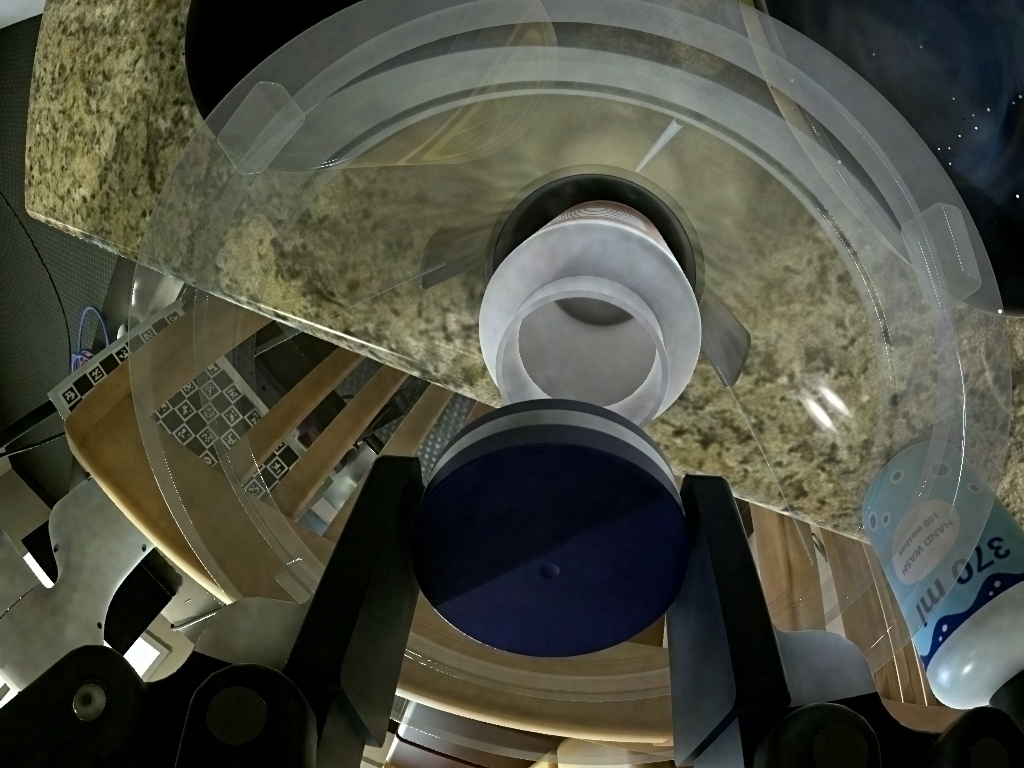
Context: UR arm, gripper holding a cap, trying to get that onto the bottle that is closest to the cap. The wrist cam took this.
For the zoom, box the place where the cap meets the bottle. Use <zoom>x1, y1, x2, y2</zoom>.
<zoom>360, 200, 840, 680</zoom>
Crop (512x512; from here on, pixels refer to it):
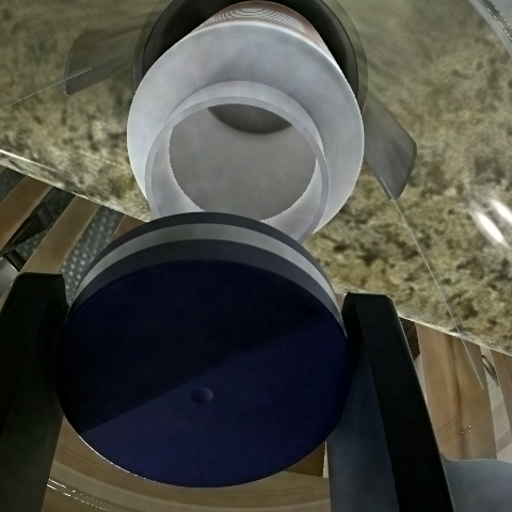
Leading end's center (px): (204, 336)
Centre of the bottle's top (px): (235, 187)
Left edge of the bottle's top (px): (144, 168)
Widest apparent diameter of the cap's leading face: 268 px
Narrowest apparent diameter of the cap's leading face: 220 px
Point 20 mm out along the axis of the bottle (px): (222, 248)
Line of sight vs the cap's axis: 35°
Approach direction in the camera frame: [0.21, -0.42, 0.88]
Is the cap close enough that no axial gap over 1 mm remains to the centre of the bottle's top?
No
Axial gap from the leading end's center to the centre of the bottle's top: 21.5 mm
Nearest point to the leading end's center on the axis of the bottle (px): (221, 253)
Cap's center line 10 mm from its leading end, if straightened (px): (193, 384)
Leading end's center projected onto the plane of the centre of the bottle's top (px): (221, 260)
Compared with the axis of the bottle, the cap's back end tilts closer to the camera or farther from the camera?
Closer
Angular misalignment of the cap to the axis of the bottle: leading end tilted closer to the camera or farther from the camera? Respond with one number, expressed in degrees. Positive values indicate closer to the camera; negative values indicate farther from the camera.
-7
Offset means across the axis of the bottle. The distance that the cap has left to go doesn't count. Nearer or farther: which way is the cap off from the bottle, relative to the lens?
Farther
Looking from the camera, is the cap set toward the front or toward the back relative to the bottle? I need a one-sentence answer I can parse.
It is set toward the back.
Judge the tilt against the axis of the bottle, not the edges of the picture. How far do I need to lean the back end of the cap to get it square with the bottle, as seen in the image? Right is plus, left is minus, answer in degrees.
-6°
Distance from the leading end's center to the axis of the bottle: 14.8 mm
